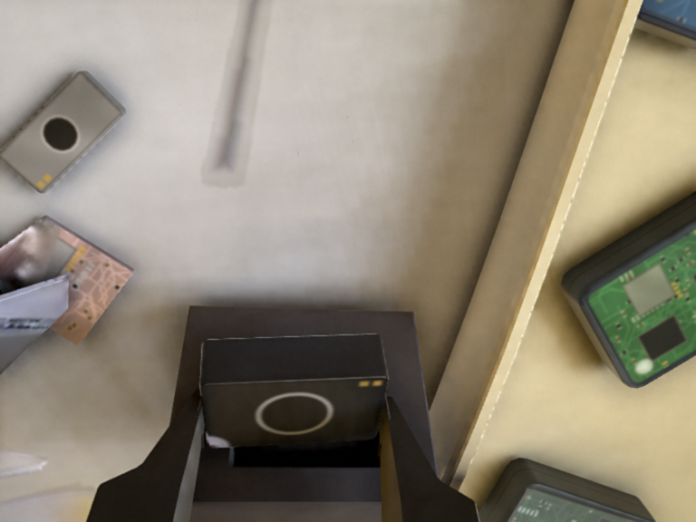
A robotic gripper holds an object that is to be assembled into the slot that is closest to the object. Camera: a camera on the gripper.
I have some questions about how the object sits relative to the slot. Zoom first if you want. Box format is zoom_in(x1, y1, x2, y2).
zoom_in(10, 112, 420, 522)
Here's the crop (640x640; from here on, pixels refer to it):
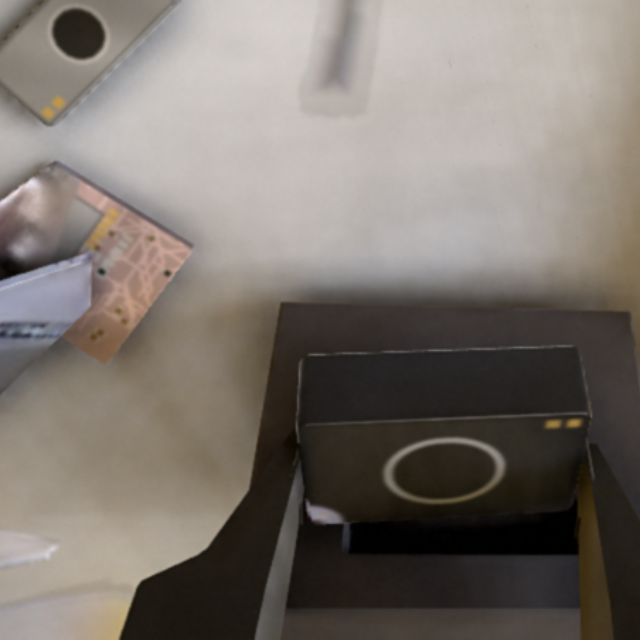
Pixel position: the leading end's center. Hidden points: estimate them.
x=440, y=484
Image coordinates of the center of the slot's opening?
x=472, y=517
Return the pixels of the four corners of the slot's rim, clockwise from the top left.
x=347, y=481, x=593, y=484, x=601, y=555, x=341, y=554
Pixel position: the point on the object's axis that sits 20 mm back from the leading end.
x=444, y=400
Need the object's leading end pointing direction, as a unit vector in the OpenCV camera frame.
[-0.08, 0.70, 0.71]
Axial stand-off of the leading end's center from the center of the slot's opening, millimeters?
8 mm
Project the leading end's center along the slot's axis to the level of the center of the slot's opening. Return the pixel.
x=438, y=513
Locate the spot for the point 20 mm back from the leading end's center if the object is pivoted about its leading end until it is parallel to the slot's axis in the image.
x=445, y=397
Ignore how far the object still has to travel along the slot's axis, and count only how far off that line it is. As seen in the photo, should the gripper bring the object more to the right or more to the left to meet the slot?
It should bring it more to the right.
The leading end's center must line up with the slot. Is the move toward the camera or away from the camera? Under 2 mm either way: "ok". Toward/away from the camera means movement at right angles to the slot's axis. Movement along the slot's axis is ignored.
ok
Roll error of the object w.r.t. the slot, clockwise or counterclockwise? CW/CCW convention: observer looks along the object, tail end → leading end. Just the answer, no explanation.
counterclockwise
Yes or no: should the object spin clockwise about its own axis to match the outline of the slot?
yes
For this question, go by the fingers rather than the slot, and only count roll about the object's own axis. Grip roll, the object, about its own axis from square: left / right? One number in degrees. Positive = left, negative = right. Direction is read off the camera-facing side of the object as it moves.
-6
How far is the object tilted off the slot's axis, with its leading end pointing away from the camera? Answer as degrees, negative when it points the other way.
+1
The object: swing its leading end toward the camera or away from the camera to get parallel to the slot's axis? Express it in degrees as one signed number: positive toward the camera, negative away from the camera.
+1
